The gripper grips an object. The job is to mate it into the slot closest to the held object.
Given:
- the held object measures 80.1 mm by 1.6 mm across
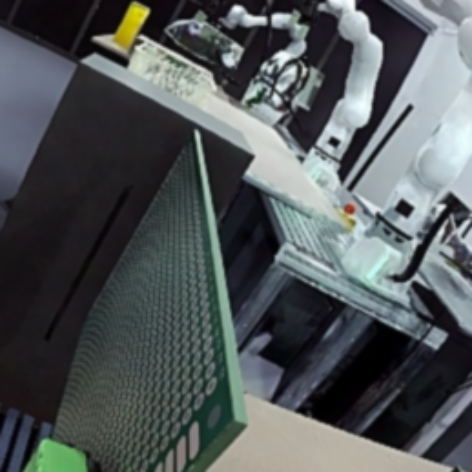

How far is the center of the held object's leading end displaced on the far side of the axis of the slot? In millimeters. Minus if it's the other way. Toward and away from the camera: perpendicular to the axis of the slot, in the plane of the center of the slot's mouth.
-30.9
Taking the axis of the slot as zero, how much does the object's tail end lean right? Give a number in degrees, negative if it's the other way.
-1
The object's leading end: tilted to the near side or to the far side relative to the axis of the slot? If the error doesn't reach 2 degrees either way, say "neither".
neither
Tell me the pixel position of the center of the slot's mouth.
(83, 269)
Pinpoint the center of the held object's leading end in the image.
(135, 235)
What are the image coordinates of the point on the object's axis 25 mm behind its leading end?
(129, 270)
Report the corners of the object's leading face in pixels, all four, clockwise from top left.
(194, 128), (198, 131), (87, 323), (83, 322)
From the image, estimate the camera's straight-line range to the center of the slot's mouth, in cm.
20.4 cm
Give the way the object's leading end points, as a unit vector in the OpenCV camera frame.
[0.02, -0.37, 0.93]
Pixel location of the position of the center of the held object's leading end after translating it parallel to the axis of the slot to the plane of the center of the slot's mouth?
(139, 208)
